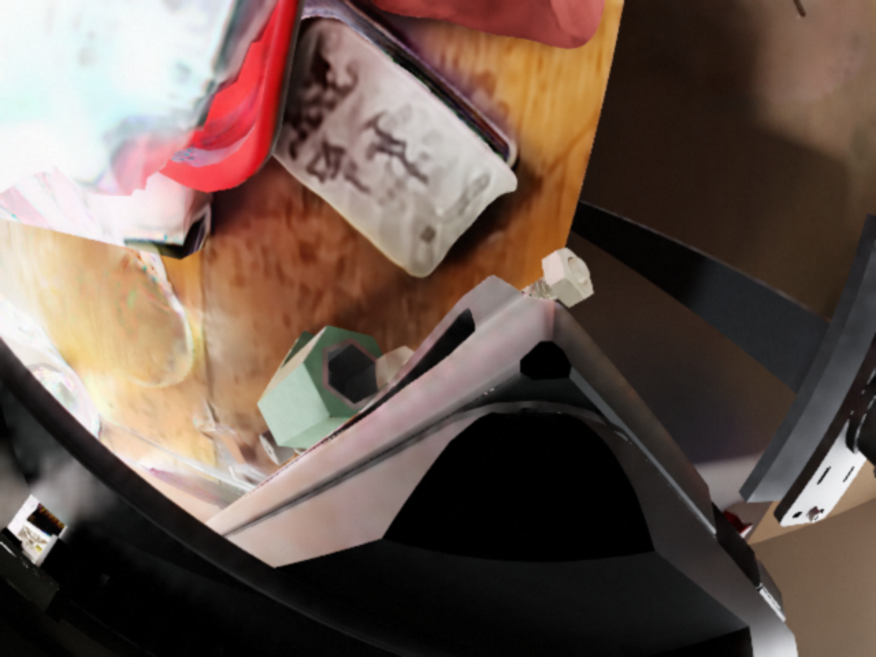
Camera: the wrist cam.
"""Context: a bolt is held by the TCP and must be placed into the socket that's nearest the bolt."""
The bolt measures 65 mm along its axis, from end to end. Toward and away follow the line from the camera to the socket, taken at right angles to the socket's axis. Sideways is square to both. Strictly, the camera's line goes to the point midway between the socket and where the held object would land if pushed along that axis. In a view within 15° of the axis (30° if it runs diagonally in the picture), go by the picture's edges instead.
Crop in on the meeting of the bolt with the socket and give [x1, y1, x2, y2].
[290, 300, 470, 480]
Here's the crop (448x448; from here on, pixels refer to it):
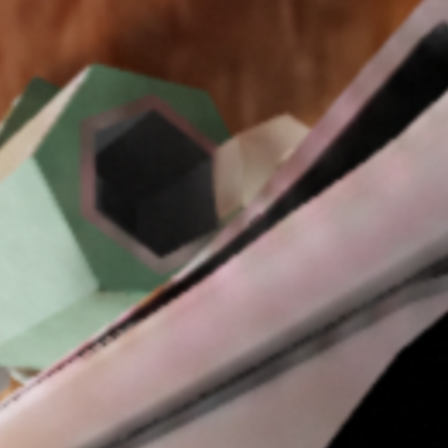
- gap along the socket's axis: 2 mm
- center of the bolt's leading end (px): (265, 195)
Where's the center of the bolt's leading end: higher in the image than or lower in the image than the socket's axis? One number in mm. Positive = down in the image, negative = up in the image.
+8
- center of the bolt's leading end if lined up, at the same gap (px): (166, 175)
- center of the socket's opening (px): (156, 181)
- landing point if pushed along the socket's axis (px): (255, 201)
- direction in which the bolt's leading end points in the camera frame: [-0.64, 0.42, 0.64]
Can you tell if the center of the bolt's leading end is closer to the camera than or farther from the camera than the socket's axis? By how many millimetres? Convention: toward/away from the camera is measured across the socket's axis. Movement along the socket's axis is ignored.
farther, 11 mm
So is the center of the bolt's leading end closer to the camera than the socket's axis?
no
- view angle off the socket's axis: 38°
